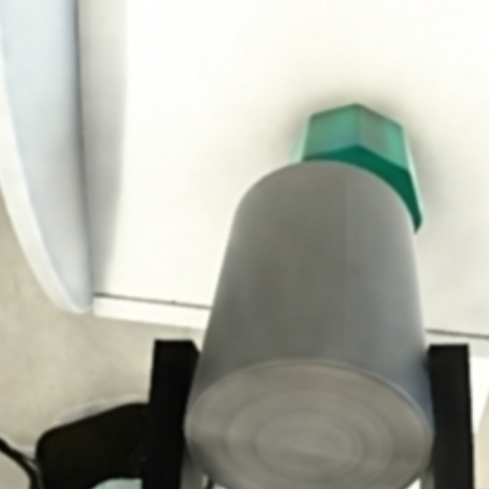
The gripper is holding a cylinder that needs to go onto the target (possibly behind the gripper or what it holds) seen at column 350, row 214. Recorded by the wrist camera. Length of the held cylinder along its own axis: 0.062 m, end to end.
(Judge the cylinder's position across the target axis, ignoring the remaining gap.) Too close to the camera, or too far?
Too close.
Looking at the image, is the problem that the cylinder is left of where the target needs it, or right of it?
It's left of it.
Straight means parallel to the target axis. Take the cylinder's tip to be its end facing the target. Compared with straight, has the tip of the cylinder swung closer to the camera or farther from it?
closer
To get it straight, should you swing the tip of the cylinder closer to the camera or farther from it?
farther
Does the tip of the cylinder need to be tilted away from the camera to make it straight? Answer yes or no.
yes
